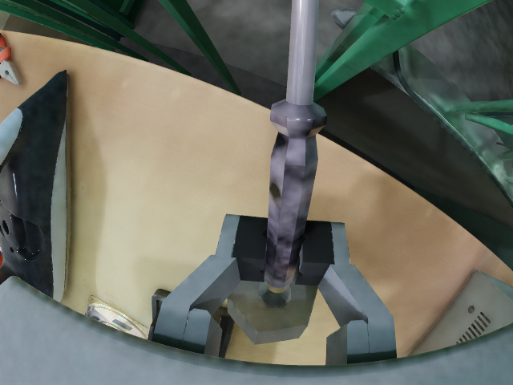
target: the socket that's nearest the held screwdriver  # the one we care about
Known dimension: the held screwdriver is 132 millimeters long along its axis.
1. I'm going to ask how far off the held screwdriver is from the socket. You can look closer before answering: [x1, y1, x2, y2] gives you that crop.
[190, 190, 350, 350]
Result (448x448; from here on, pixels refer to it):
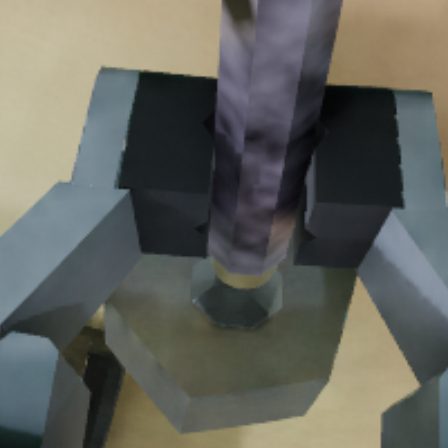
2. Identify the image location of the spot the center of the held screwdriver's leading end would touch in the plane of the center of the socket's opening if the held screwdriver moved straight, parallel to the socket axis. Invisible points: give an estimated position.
[236, 290]
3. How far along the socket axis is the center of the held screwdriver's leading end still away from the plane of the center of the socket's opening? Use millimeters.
8.7 mm
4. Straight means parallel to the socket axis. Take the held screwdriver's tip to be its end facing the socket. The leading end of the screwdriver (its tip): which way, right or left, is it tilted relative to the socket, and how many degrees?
Right, 3°
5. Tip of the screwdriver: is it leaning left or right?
Right.
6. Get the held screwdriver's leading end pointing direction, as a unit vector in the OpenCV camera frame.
[0.00, 0.78, 0.63]
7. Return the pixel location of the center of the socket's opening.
[237, 287]
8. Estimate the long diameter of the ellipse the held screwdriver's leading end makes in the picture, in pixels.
66 px
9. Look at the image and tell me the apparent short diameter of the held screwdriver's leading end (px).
56 px
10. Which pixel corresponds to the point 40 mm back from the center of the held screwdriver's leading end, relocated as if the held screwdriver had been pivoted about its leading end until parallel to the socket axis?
[296, 63]
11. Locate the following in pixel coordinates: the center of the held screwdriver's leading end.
[244, 262]
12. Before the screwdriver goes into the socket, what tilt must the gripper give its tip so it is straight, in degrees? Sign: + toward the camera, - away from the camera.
+5°
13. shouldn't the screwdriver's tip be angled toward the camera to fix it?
yes
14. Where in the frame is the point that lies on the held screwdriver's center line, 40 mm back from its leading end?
[270, 78]
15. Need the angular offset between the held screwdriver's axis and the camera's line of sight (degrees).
29°
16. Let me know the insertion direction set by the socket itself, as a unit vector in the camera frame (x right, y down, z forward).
[-0.08, 0.81, 0.58]
